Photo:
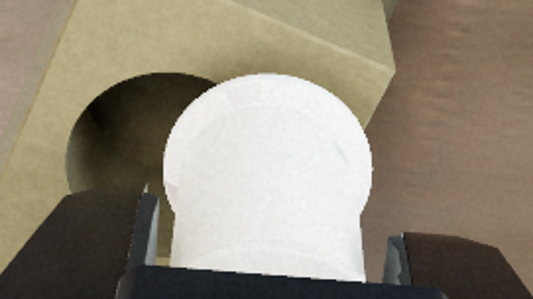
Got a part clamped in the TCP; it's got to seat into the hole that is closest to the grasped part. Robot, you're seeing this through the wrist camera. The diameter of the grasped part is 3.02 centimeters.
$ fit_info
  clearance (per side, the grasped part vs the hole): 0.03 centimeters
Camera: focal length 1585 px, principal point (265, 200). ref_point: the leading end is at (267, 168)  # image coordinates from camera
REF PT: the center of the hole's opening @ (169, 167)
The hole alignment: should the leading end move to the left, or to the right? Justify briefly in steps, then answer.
Leading end at (267, 168), hole at (169, 167)
Gap along the axis ≈ 4.3 mm
Pushed straight in, it lands at (267, 155)
Its miss has a component of 97.5 px to the right
Scale that way ≈ 6.74 px/mm
Offset = 97.5 / 6.74 = 14.5 mm
Answer: left
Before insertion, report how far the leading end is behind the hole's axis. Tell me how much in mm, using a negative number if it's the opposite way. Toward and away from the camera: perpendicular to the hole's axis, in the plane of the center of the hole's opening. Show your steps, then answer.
Leading end at (267, 168), hole at (169, 167)
Gap along the axis ≈ 4.3 mm
Pushed straight in, it lands at (267, 155)
Its miss has a component of 16.4 px toward the viewer
Scale that way ≈ 6.03 px/mm
Offset = 16.4 / 6.03 = 2.7 mm
Answer: -2.7
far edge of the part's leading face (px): (262, 257)
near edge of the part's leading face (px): (273, 72)
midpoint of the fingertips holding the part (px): (267, 282)
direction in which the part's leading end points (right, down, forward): [0.00, -0.47, 0.88]
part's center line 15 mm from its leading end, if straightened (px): (268, 217)
